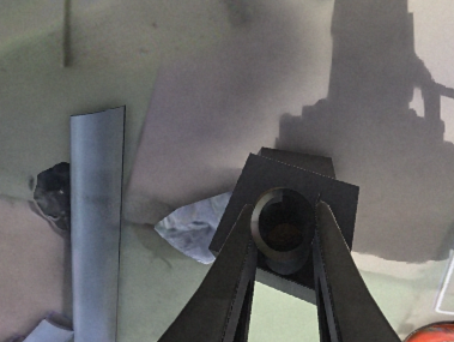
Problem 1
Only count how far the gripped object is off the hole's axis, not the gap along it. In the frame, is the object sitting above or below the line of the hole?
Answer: Below

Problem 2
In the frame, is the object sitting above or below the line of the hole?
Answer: Below

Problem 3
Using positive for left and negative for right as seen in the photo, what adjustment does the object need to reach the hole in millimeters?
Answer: +2.8 mm

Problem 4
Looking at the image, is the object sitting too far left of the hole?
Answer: No

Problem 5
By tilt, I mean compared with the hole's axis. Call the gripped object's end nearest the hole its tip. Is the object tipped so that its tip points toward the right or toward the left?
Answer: Its tip points toward the right.

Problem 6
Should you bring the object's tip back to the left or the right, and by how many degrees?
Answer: The left, 2°

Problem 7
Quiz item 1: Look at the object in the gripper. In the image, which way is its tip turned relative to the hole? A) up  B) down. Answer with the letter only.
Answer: A

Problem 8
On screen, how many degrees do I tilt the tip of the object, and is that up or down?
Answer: 3°, down
